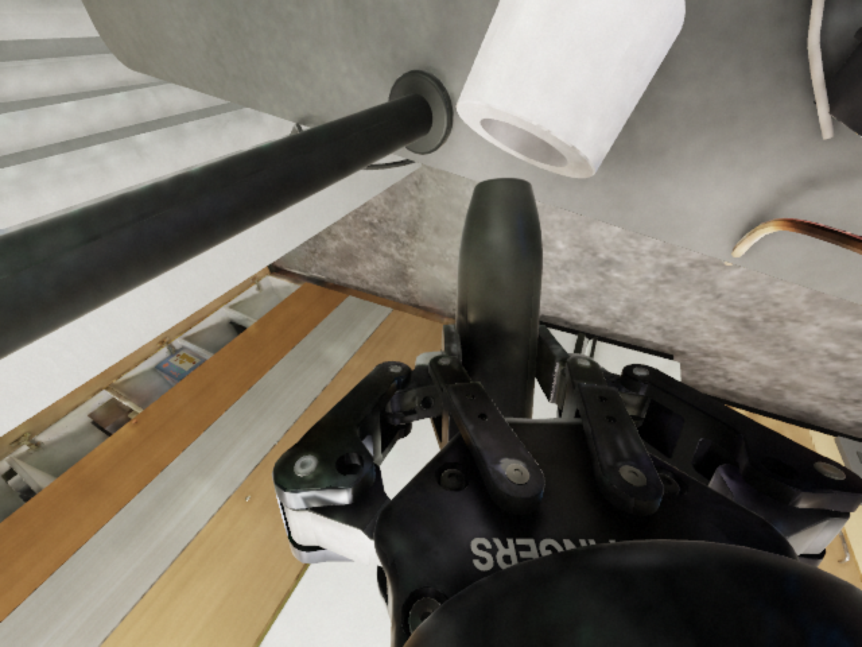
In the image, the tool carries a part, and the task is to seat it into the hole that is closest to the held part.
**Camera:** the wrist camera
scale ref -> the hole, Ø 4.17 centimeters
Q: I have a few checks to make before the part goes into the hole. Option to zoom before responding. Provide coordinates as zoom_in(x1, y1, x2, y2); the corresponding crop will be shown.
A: zoom_in(170, 0, 660, 490)
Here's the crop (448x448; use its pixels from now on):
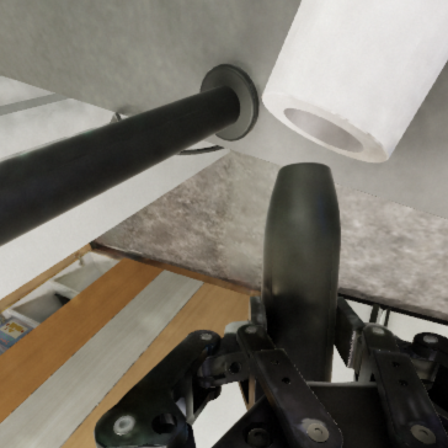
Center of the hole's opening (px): (323, 131)
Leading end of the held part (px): (304, 167)
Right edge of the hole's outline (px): (362, 151)
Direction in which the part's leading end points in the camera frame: [0.01, -0.98, -0.17]
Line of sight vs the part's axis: 77°
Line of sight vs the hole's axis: 78°
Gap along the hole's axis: 17 mm
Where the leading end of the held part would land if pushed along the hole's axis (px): (322, 131)
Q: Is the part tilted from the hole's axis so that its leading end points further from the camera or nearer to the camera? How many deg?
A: 9° further
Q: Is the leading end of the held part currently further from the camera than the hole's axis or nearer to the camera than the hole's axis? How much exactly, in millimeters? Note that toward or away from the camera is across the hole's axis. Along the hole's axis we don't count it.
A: Unclear from this view: somewhere between 7 mm nearer and 4 mm further. A closer look or another angle would help.
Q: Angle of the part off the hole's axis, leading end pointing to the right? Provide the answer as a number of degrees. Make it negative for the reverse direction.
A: -26
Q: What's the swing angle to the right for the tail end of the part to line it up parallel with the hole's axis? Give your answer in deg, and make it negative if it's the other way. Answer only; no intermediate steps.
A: -26
